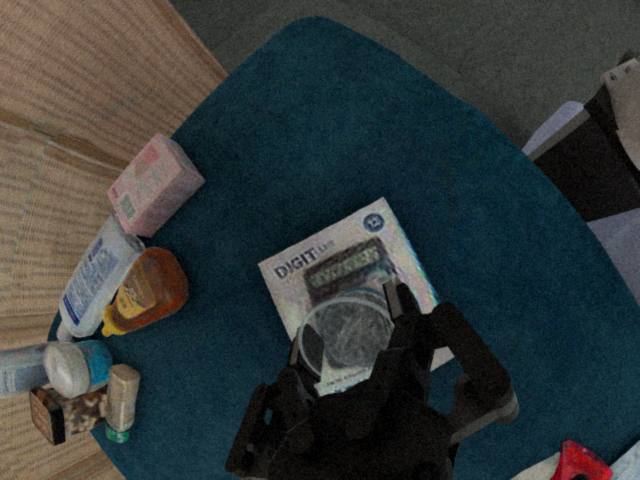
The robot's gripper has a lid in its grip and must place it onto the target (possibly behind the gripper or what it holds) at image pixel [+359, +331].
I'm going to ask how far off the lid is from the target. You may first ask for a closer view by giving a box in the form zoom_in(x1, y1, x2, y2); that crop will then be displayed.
zoom_in(280, 260, 460, 440)
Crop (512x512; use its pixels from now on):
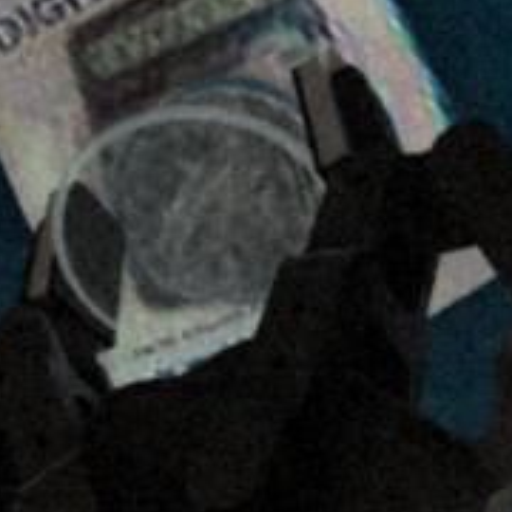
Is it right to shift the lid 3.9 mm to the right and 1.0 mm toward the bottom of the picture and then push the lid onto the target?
No. Tilt the lid's tail end 3° to the right and 17° toward the top of the picture, pivoting on its leading end. Then make that move, and push it straight on.
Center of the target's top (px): (225, 202)
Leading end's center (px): (201, 227)
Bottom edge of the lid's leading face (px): (204, 340)
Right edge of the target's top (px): (346, 201)
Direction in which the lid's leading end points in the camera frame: [0.21, -0.20, 0.96]
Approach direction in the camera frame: [0.16, 0.11, 0.98]
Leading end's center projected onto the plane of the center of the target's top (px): (209, 197)
